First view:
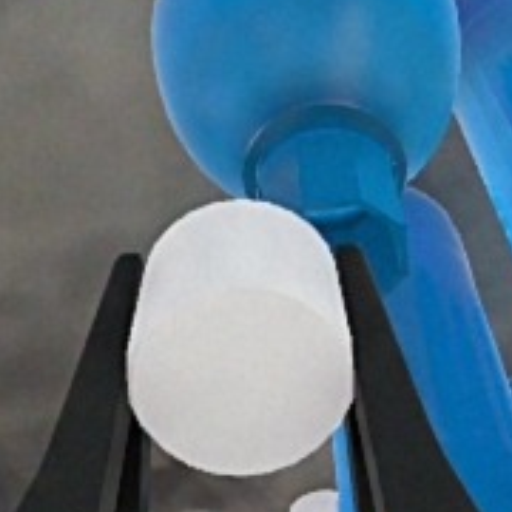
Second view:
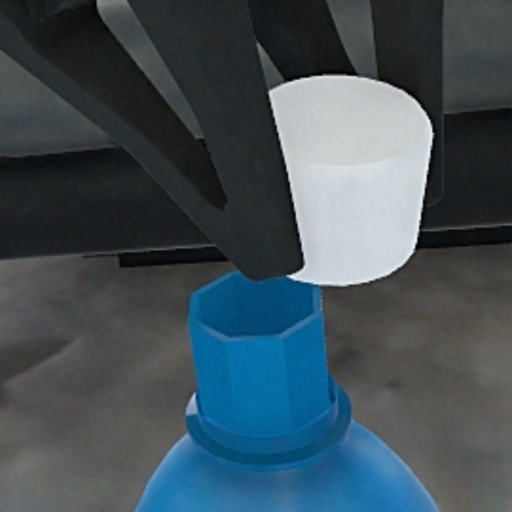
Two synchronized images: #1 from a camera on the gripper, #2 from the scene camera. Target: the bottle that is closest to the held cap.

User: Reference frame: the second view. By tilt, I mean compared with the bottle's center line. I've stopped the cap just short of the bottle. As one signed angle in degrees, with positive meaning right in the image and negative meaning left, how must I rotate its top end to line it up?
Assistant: -7°
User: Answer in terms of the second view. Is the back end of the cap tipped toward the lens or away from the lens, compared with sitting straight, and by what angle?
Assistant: Toward the lens, 10°
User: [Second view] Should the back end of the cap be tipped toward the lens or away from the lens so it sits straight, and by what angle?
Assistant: Away from the lens, 10°
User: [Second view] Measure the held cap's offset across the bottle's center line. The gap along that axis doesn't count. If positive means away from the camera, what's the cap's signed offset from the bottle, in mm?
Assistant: +7.9 mm
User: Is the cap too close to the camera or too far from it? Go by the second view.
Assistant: Too far
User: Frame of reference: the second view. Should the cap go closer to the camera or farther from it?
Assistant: Closer
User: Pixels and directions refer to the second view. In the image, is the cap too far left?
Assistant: No
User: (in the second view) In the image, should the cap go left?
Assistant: Yes
